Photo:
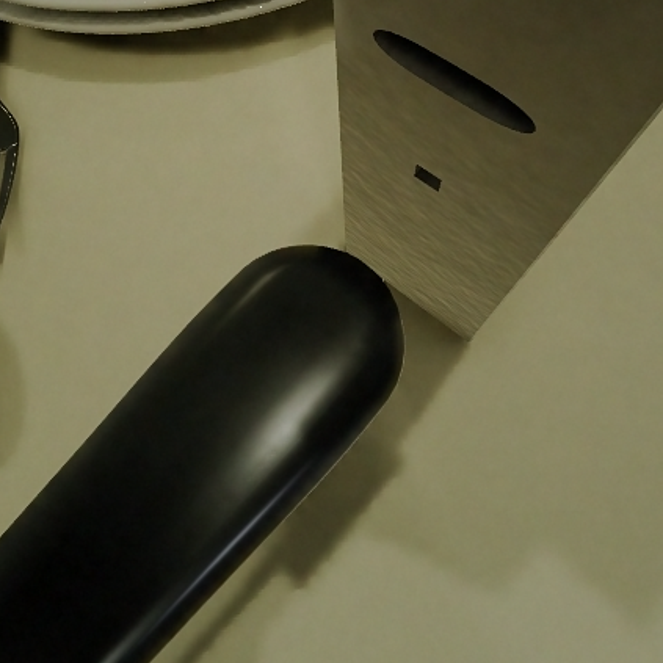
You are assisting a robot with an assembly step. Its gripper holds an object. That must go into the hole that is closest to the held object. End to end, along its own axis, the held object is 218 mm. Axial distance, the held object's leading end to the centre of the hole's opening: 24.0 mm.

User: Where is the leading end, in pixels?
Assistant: [367, 265]
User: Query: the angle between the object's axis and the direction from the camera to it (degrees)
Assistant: 70 degrees
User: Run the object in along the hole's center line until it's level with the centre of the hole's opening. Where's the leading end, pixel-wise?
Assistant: [482, 119]
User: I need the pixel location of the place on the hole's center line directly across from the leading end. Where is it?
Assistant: [329, 226]
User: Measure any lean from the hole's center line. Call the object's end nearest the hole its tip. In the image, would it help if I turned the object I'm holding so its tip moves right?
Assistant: No
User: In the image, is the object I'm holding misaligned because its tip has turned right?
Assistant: Yes
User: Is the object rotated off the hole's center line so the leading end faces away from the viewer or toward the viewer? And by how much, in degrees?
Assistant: away, 6 degrees
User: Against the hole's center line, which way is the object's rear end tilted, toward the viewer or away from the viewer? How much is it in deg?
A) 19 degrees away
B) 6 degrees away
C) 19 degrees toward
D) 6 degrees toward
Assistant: D
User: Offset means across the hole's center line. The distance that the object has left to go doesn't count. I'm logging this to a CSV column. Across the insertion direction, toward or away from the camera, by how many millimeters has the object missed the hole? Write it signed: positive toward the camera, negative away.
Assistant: -2.9
